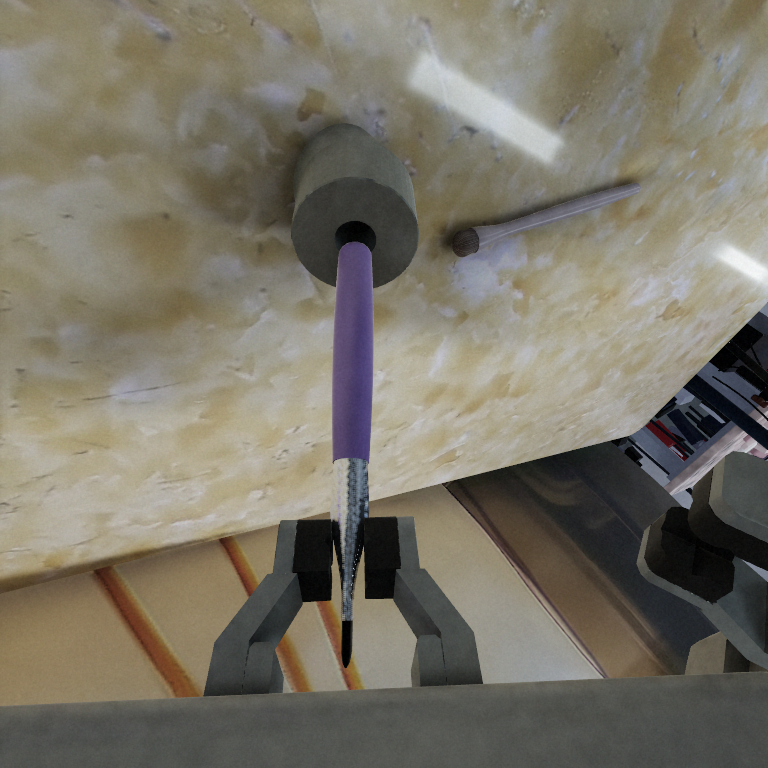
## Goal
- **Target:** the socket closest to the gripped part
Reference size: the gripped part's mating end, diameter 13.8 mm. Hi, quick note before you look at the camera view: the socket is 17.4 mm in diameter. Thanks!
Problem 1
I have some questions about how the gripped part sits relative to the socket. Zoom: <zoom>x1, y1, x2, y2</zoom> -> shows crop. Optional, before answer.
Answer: <zoom>280, 120, 490, 330</zoom>
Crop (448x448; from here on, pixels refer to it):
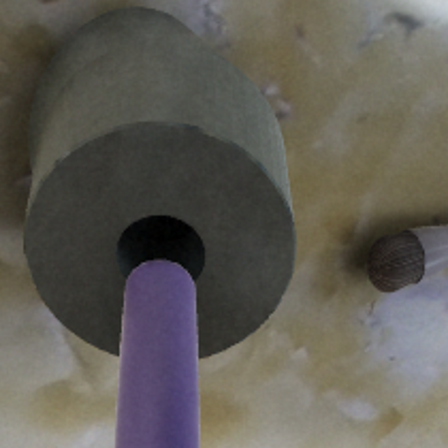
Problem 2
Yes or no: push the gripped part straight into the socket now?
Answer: No. Tilt the gripped part's tail end 16° to the near side, pivoting on its leading end. Move the gripped part 5 mm to the far side. Then guide it straight in.
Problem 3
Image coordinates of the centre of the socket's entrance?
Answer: [160, 256]
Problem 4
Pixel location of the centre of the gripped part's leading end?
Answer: [160, 270]
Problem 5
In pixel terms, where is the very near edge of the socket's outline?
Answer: [161, 215]
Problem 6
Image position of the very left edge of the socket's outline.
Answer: [115, 254]
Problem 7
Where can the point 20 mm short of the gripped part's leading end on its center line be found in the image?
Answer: [158, 359]
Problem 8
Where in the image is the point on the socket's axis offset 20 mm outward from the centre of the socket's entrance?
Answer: [159, 317]
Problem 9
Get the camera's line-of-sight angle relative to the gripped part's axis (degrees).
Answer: 49
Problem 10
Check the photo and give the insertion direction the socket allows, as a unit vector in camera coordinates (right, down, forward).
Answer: [-0.02, -0.76, 0.65]
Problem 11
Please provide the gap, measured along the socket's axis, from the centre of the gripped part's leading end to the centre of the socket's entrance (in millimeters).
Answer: 12
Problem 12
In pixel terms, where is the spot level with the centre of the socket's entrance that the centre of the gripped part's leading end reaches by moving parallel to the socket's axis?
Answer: [161, 235]
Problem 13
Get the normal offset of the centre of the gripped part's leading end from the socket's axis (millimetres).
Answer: 5
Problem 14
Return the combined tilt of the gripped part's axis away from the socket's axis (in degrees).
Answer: 16
